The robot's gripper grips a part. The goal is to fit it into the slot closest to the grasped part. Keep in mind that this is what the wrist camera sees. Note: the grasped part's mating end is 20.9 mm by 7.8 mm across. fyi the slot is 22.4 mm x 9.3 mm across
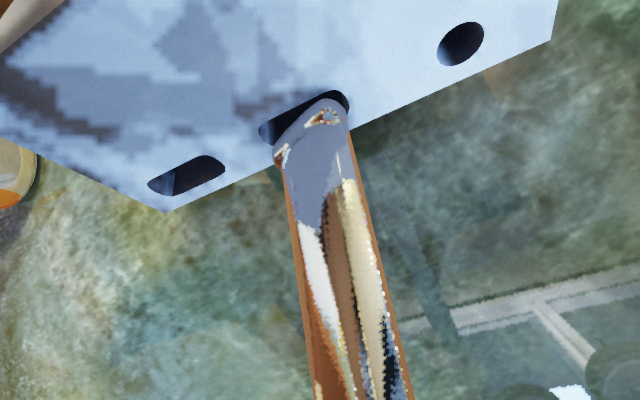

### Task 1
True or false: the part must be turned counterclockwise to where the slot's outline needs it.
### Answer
False

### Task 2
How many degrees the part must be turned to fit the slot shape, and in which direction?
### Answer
22° clockwise
